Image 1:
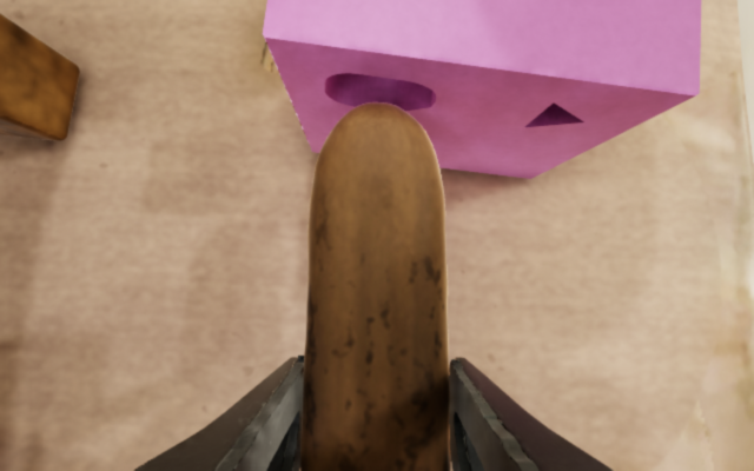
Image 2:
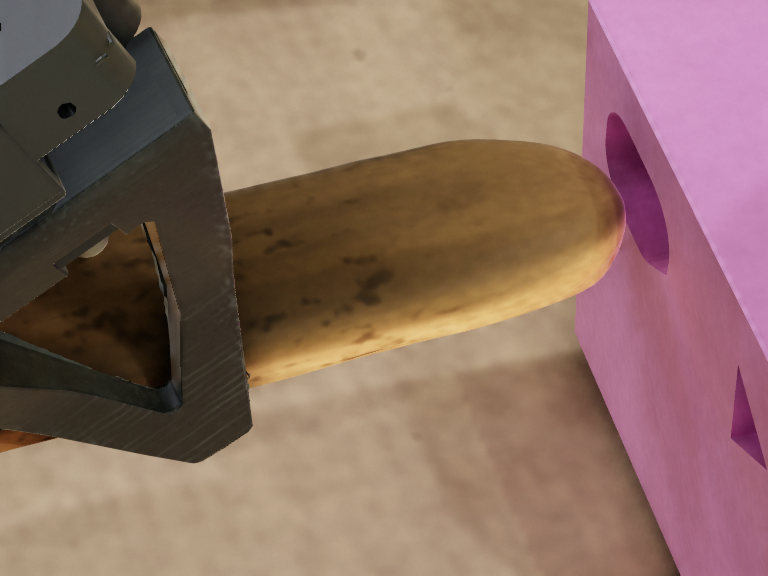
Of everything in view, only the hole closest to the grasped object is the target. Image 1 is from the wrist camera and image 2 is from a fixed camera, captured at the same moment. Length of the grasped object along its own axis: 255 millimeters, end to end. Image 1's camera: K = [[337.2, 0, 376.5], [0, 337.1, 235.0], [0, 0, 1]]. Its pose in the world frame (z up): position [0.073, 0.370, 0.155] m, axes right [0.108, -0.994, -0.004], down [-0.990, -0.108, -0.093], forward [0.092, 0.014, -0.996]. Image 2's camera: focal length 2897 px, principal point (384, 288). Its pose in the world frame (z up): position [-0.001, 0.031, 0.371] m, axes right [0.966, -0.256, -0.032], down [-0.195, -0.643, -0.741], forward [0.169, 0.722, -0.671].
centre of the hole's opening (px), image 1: (379, 95)
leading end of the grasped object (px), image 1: (378, 105)
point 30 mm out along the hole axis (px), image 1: (368, 195)
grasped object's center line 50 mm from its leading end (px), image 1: (376, 277)
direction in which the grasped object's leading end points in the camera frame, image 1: [0.01, -0.99, 0.12]
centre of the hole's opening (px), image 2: (636, 197)
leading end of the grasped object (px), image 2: (619, 201)
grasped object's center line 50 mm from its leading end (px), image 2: (333, 272)
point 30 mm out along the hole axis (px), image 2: (461, 232)
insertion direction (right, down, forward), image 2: [0.97, -0.19, 0.17]
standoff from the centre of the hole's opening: 3.0 mm
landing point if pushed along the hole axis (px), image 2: (636, 197)
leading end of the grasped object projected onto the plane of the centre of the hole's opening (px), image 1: (379, 95)
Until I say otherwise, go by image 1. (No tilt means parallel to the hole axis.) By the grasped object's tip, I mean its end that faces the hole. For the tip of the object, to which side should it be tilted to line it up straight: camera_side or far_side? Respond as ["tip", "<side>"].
["tip", "camera_side"]
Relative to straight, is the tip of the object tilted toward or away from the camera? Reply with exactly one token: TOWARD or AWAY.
AWAY
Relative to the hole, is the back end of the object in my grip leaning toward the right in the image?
Yes
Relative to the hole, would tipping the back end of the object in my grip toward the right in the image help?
No
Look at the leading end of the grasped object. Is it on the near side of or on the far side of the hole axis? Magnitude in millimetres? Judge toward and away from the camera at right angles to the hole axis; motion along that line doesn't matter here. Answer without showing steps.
0.0 mm
